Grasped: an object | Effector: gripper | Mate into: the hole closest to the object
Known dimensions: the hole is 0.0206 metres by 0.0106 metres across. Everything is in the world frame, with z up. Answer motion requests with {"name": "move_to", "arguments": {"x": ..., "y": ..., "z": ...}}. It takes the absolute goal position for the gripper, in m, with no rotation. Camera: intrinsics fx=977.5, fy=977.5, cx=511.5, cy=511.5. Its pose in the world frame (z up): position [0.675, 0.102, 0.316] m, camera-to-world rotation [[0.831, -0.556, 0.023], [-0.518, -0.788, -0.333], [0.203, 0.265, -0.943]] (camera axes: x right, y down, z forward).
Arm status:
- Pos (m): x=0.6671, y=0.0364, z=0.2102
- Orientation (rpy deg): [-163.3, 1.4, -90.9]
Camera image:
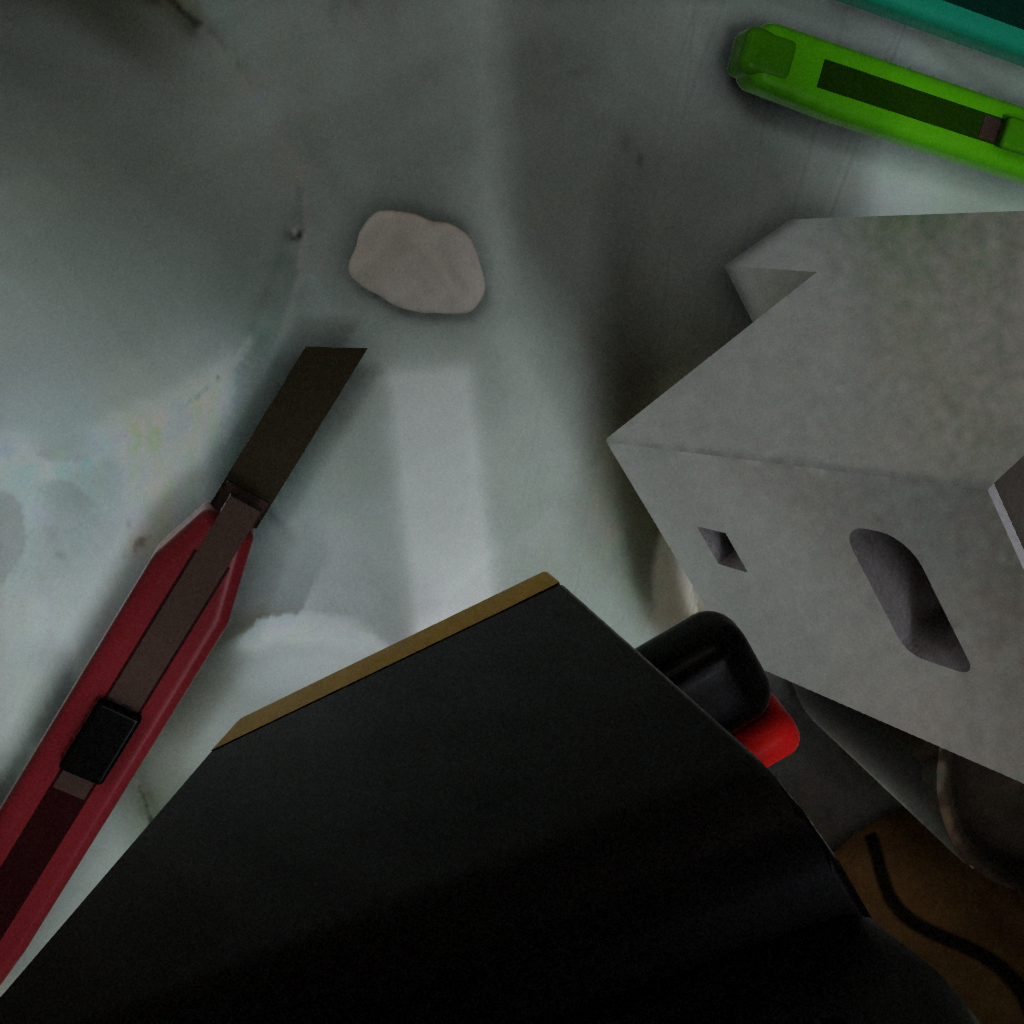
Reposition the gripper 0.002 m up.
{"name": "move_to", "arguments": {"x": 0.6671, "y": 0.0364, "z": 0.2122}}
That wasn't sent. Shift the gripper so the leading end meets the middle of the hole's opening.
{"name": "move_to", "arguments": {"x": 0.6850, "y": 0.0362, "z": 0.2140}}
